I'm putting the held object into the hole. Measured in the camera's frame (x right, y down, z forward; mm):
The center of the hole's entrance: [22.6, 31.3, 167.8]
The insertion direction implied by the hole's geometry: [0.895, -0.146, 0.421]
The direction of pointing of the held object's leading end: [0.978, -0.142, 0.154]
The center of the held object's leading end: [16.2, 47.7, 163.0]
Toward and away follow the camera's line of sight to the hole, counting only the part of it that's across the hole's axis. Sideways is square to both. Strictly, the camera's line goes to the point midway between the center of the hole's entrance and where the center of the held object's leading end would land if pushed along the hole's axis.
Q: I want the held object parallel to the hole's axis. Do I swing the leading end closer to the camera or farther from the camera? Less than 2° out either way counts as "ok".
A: farther

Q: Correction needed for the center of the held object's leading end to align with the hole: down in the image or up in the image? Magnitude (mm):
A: 14.7 mm up

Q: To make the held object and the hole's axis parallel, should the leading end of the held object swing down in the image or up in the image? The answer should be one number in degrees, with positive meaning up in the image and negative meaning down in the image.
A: 5
